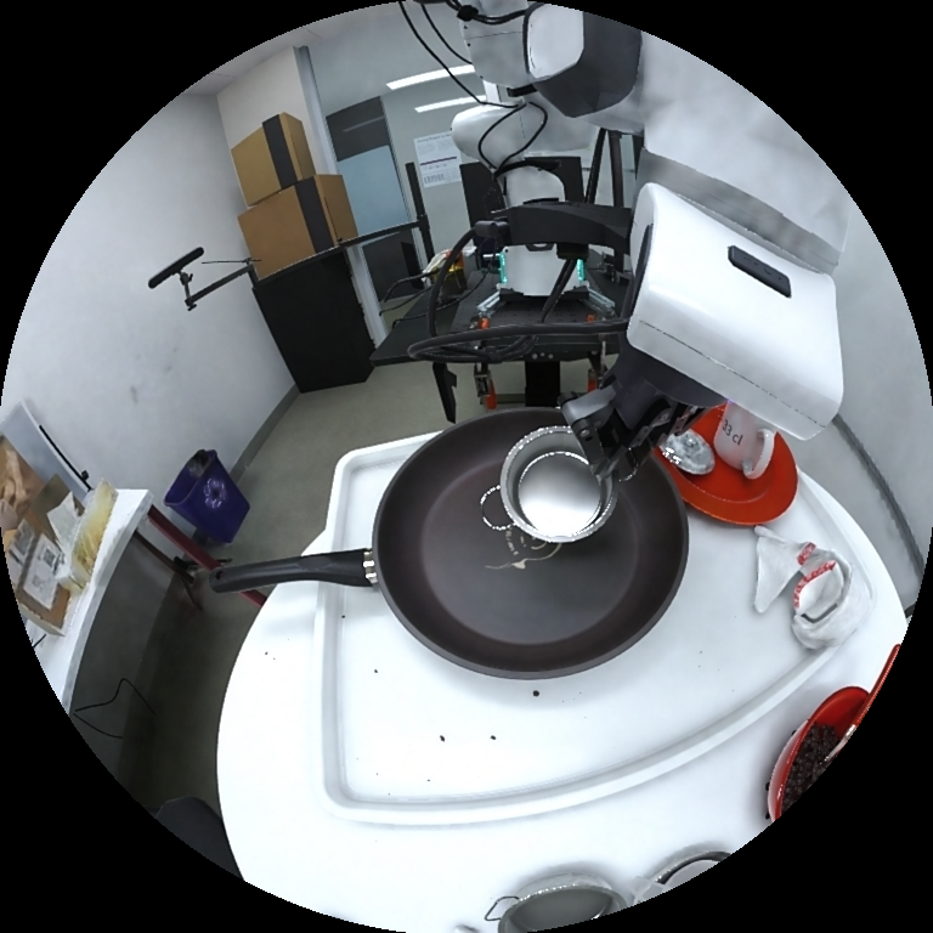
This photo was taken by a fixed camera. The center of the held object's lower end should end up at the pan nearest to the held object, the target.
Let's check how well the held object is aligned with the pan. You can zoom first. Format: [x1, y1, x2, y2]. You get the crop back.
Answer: [290, 280, 830, 820]
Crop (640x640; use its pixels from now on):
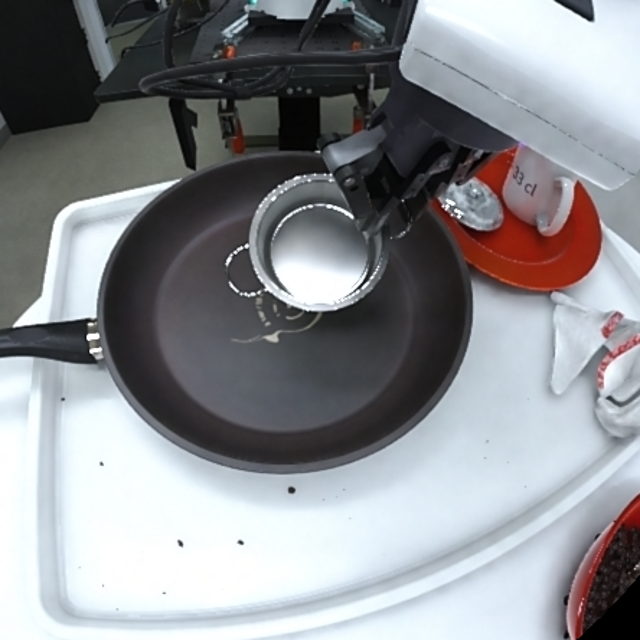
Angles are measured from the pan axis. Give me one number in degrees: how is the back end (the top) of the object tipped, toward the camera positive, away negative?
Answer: +23°
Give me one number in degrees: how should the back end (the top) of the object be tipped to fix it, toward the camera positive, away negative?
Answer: -23°
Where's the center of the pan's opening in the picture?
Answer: (284, 269)
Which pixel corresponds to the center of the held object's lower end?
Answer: (319, 251)
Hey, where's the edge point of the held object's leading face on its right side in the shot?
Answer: (373, 251)
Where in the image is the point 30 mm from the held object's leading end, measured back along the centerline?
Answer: (320, 239)
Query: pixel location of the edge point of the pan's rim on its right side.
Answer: (462, 270)
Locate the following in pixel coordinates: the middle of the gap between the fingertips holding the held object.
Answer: (384, 219)
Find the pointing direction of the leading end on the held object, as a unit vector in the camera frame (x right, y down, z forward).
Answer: [0.26, 0.34, 0.90]
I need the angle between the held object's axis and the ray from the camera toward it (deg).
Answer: 16°
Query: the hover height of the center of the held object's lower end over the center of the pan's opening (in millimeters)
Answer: 21.5 mm
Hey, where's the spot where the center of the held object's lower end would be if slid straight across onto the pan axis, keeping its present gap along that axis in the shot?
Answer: (283, 252)
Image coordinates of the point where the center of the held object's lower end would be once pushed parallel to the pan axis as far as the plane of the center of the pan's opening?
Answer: (318, 268)
